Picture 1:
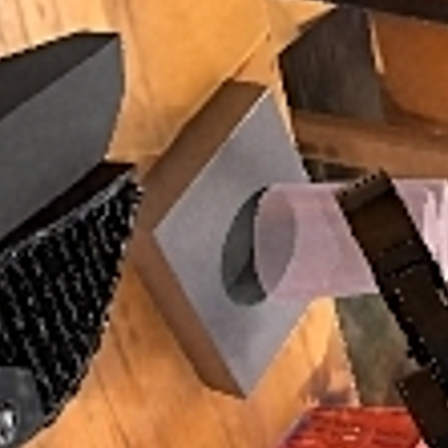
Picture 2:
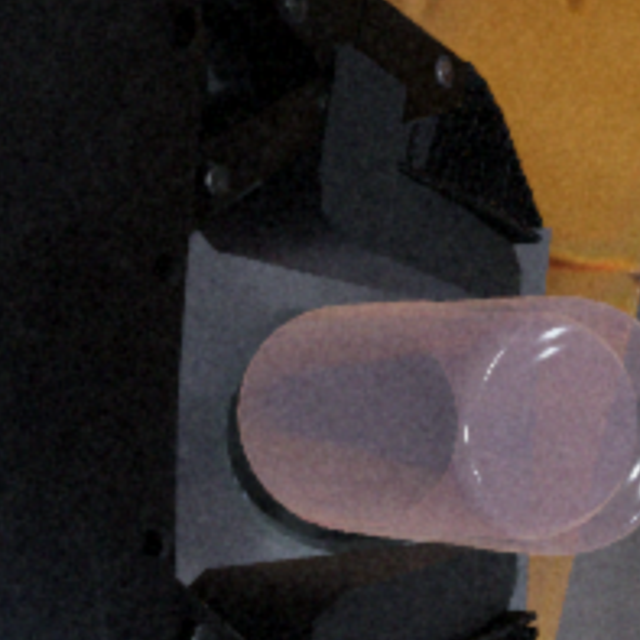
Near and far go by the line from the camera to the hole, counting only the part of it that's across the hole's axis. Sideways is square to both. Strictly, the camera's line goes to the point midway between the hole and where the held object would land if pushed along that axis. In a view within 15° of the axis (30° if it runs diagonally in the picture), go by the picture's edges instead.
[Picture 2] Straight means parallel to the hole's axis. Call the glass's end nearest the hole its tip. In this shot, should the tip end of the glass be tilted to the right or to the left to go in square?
It should be tilted to the right.
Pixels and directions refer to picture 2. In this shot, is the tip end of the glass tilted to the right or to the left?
It's tilted to the left.
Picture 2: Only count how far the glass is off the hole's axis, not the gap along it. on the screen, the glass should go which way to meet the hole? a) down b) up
a
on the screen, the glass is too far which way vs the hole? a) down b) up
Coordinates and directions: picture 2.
b
